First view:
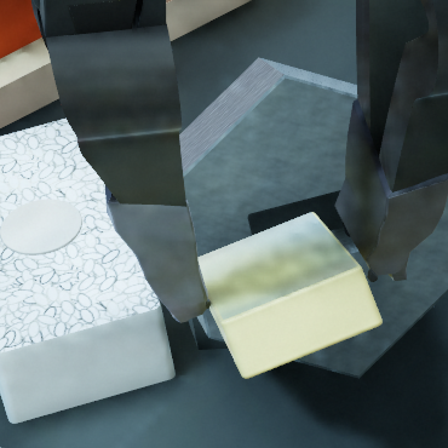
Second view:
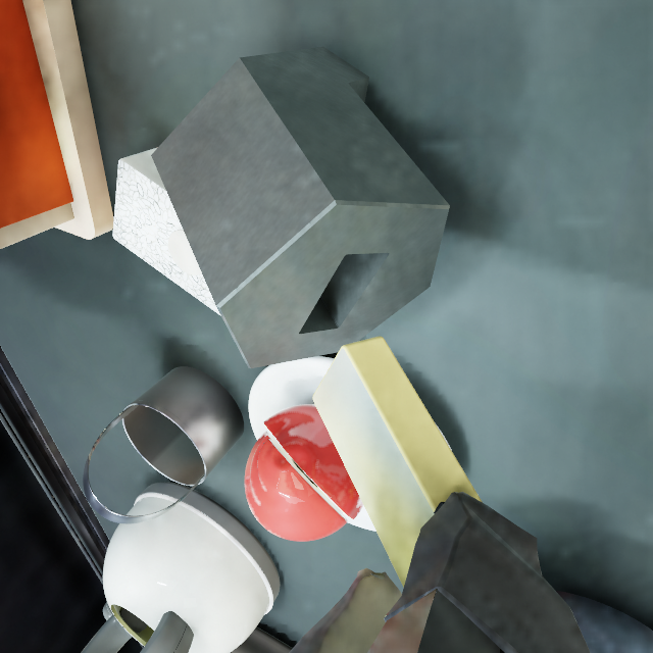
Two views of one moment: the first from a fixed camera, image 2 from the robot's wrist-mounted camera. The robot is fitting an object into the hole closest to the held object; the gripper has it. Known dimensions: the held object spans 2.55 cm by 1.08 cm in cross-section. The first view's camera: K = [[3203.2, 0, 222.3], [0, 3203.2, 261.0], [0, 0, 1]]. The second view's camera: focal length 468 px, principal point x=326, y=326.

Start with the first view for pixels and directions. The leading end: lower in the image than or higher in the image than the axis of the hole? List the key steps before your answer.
Leading end at x=262, y=261, hole at x=322, y=228
Gap along the axis ≈ 11.4 mm
Pushed straight in, it lands at x=256, y=253
Its miss has a component of 24.6 px toward the bottom of the picture
Scale that way ≈ 5.09 px/mm
Offset = 24.6 / 5.09 = 4.8 mm
So: Lower

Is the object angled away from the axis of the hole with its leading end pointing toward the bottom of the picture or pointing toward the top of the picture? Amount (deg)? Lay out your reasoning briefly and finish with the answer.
Leading end at x=262, y=261
50 mm back along its center line: x=287, y=299
If it were straight, that would be at x=291, y=298
The difference has a component of 1.1 px toward the bottom of the picture
At about 5.62 px/mm, that's 1.1 / 5.62 = 0.2 mm
Its back end leans asin(0.2 / 50) = 0° that way
So: 0°

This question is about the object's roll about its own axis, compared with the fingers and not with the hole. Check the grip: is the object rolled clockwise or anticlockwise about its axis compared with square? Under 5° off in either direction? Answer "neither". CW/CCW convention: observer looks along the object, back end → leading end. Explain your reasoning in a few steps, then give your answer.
Across its leading end, its midline runs from x=200, y=285 to x=324, y=236
Square in the fingers, that would run from x=196, y=270 to x=328, y=252
So it's rolled about 14° anticlockwise
So: Anticlockwise

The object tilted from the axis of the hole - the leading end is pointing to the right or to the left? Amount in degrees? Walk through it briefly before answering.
Leading end at x=262, y=261
50 mm back along its center line: x=287, y=299
If it were straight, that would be at x=291, y=298
The difference has a component of 4.2 px to the left
At about 5.65 px/mm, that's 4.2 / 5.65 = 0.7 mm
Its back end leans asin(0.7 / 50) = 1° that way, so its leading end points to the right
So: Right, 1°

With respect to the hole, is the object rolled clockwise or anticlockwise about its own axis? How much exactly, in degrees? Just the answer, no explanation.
Anticlockwise, 7°

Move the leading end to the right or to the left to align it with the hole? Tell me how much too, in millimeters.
Right, 12.9 mm

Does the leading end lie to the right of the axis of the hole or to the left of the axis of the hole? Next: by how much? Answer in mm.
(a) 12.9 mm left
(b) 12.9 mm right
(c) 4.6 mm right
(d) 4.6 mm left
a
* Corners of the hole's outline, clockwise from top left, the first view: x=246, y=214, x=382, y=179, x=397, y=241, x=262, y=276
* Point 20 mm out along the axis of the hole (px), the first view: x=335, y=241
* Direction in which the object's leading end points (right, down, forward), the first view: [-0.08, -0.14, 0.99]
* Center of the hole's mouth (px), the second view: x=341, y=295
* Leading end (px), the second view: x=344, y=367
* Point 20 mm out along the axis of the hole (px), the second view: x=383, y=365
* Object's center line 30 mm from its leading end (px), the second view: x=405, y=482
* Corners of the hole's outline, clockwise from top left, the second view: x=345, y=254, x=390, y=252, x=338, y=328, x=298, y=334
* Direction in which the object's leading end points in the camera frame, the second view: [-0.43, -0.79, 0.44]
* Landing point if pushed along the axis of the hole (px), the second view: x=323, y=330

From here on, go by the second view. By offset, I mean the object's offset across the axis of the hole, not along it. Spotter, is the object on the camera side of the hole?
No

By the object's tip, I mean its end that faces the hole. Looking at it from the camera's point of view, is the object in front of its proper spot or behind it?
behind
